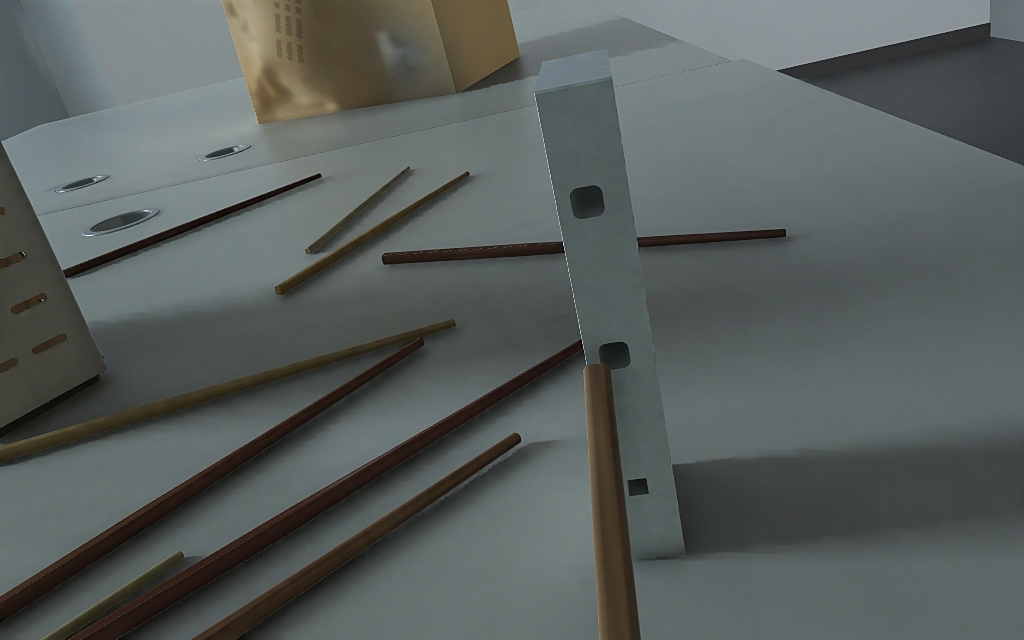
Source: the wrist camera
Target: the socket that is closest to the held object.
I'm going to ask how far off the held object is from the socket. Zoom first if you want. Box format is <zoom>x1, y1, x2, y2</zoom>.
<zoom>550, 330, 680, 460</zoom>
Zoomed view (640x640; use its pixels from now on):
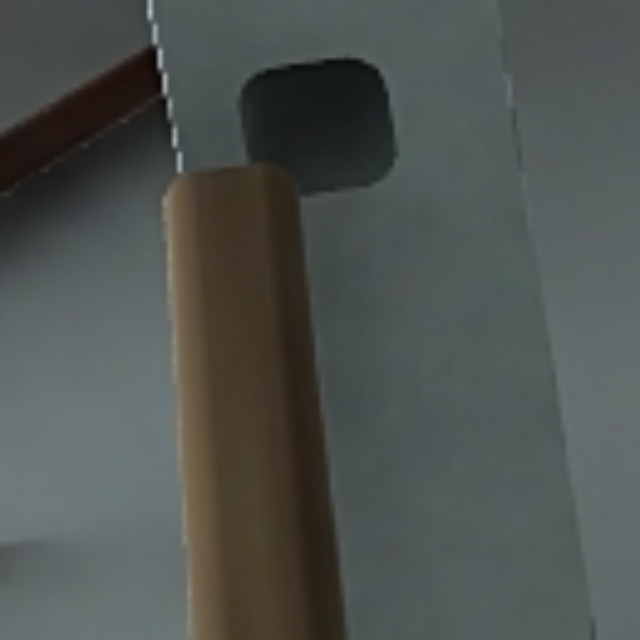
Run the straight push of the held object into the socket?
No. Tilt the held object's back end 4.0° to the near side, pivoting on its leading end. Roll it 2.3° counterclockwise, as seen from its back end. Move the held object 4.5 mm right and 1.4 mm to the far side. Then slide it straight in.
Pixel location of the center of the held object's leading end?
[234, 214]
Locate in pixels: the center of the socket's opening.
[317, 127]
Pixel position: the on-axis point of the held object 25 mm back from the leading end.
[260, 514]
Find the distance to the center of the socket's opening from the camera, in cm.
22.3 cm
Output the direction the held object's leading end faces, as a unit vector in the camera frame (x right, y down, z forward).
[0.04, -0.49, 0.87]
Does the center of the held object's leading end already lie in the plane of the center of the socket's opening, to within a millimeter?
No
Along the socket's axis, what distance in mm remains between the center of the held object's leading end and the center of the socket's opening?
11.6 mm
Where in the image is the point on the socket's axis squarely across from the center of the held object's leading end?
[325, 234]
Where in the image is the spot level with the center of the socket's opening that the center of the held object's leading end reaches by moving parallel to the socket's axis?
[231, 108]
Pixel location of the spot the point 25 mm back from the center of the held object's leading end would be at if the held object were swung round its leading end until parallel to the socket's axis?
[243, 483]
